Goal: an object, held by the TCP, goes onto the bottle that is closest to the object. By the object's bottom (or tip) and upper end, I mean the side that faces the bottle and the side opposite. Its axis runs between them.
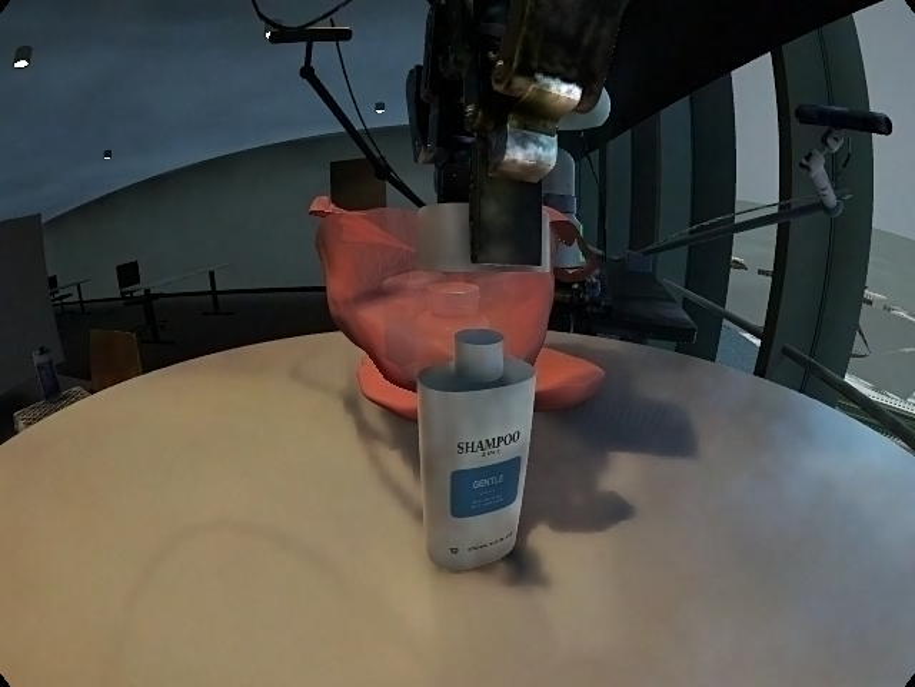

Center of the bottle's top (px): (479, 336)
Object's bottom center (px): (485, 270)
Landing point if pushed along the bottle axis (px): (483, 338)
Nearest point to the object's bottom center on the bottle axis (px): (480, 269)

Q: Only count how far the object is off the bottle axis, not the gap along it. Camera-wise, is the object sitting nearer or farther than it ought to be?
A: nearer

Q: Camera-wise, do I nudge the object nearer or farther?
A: farther

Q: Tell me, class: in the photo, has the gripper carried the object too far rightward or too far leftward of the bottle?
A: It has carried it too far rightward.

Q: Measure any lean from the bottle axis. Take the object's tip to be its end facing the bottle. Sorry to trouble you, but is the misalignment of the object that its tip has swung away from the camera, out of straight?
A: No

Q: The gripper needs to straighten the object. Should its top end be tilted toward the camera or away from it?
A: toward

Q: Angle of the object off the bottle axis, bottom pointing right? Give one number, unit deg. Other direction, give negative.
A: +1
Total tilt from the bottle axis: 9°
